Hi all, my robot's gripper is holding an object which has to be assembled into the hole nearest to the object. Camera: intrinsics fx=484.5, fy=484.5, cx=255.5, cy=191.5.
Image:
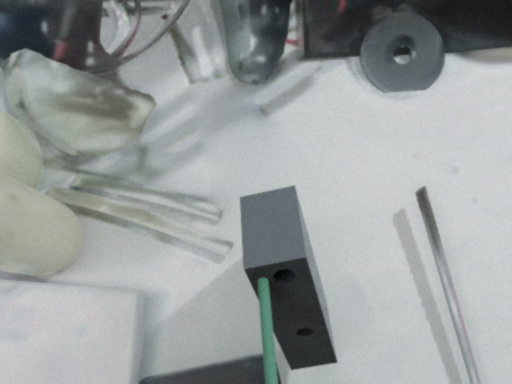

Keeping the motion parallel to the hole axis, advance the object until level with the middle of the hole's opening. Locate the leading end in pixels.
(263, 279)

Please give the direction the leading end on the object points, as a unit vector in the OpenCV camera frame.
[-0.06, -0.73, 0.68]

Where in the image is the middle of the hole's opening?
(284, 276)

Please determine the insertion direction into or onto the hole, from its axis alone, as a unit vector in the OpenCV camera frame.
[-0.06, -0.72, 0.69]

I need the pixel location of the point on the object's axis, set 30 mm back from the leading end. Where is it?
(268, 349)

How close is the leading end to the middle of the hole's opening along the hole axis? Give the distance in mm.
1 mm

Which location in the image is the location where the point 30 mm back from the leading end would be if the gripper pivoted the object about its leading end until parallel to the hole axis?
(268, 348)
